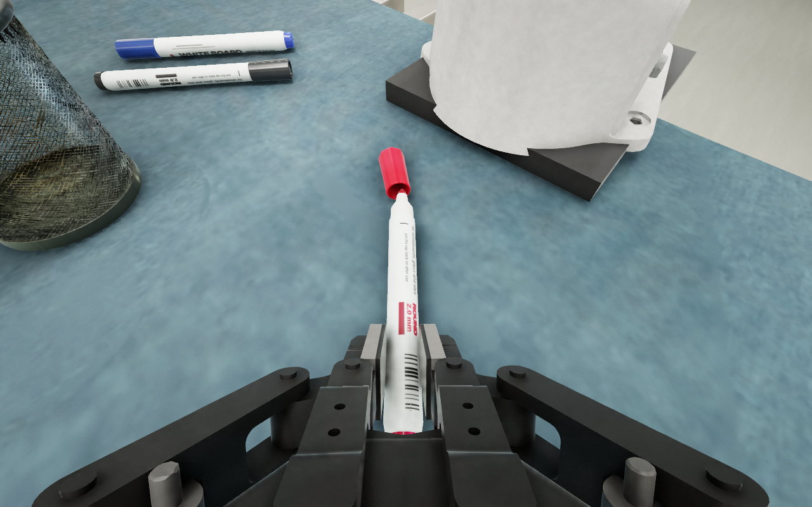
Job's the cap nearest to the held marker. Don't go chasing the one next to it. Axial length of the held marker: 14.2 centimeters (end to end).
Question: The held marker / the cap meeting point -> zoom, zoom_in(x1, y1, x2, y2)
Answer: zoom_in(340, 160, 440, 260)
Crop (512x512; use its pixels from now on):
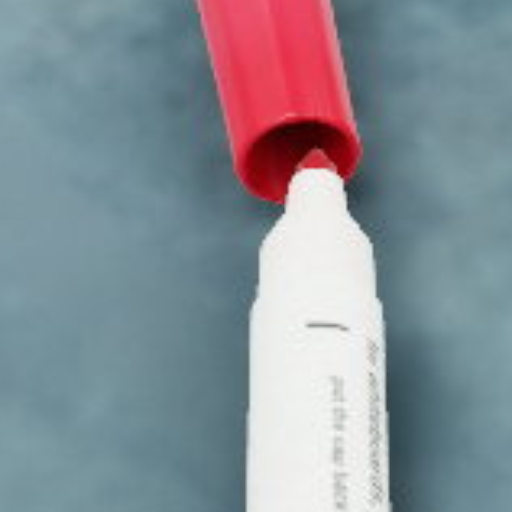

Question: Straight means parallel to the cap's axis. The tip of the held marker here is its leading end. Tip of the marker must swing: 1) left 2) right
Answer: 1

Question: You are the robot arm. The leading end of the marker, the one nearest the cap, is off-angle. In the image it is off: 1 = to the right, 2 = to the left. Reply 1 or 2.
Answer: 1

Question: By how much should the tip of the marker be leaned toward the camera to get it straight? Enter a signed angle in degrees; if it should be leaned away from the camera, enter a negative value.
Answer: 4°

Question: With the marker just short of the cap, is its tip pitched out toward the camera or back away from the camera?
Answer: Back away from the camera

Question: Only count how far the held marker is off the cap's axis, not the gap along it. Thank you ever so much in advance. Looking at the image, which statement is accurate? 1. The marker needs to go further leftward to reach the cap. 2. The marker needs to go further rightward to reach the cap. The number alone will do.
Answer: 1

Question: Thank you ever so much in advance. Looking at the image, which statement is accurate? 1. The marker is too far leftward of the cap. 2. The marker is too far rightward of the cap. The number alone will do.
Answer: 2

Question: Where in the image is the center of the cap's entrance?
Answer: [298, 161]

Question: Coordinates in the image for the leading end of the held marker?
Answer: [316, 153]

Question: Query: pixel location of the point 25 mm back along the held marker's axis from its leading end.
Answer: [317, 308]

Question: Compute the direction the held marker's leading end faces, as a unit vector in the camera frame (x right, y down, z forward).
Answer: [-0.01, -0.80, 0.61]

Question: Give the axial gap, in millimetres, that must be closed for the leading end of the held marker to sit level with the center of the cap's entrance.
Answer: 1 mm

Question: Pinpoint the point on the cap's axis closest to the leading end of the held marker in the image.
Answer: [300, 169]

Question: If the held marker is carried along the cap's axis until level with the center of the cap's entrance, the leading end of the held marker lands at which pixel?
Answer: [314, 144]
